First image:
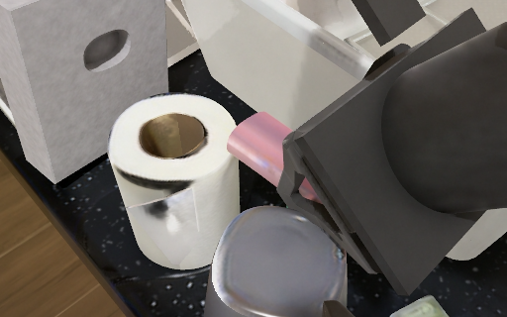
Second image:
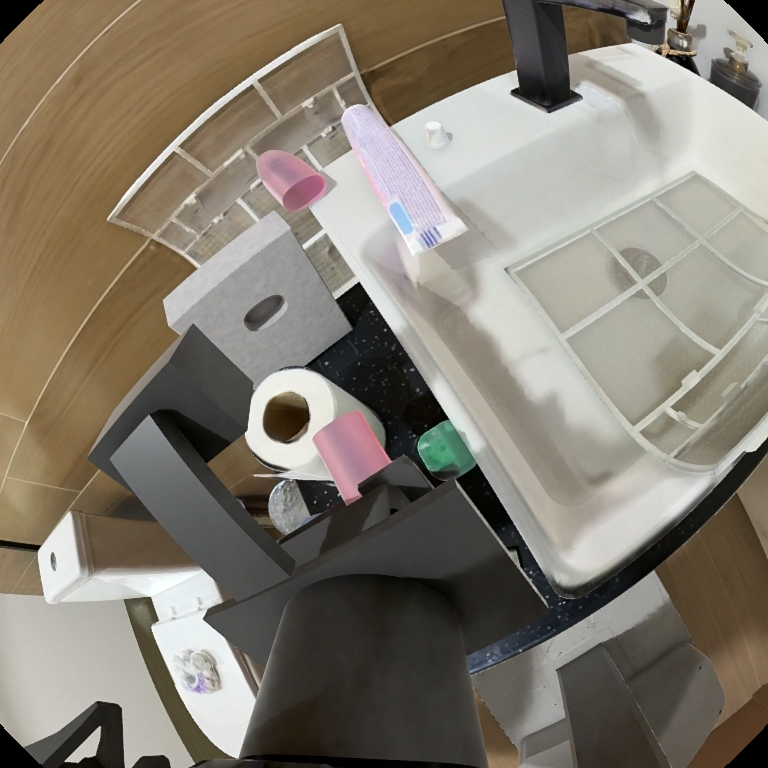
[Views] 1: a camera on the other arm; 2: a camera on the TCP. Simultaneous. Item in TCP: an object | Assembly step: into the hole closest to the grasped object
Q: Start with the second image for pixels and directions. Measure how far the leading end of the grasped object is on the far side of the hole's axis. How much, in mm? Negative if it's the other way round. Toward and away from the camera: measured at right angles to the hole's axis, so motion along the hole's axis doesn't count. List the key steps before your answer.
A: The second image: leading end at (337, 428), hole at (265, 313)
The first image: leading end at (247, 132), hole at (107, 50)
Let g be the gap along the axis, d the offset away from the second image's camera, and s the offset to the right in the second image
s ≈ 0.2 mm
In the second image it looks 79.3 mm out along the axis: 0.67 g + 0.75 d = 79.3
In the first image it looks -3.9 mm across the axis (down is positive): 0.77 d - 0.64 s = -3.9
Solving: g = 123.8 mm, d = -4.9 mm
Answer: -4.9
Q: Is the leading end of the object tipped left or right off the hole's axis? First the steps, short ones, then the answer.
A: Leading end at (337, 428)
30 mm back along its center line: (361, 469)
If it were straight, that would be at (363, 467)
The difference has a component of 3.2 px left
At about 1.76 px/mm, that's 3.2 / 1.76 = 1.8 mm
Its back end leans asin(1.8 / 30) = 3° that way, so its leading end points right
Answer: right
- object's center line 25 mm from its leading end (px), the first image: (280, 154)
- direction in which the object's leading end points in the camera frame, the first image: [-0.72, -0.53, 0.45]
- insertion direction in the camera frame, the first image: [-0.76, -0.50, 0.41]
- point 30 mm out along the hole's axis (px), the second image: (279, 335)
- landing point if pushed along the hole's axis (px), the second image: (263, 309)
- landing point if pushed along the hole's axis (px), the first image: (108, 44)
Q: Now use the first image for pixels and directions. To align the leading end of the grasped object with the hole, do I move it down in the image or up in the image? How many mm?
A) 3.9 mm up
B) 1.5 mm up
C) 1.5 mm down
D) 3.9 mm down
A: D
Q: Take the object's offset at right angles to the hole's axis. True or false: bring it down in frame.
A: True
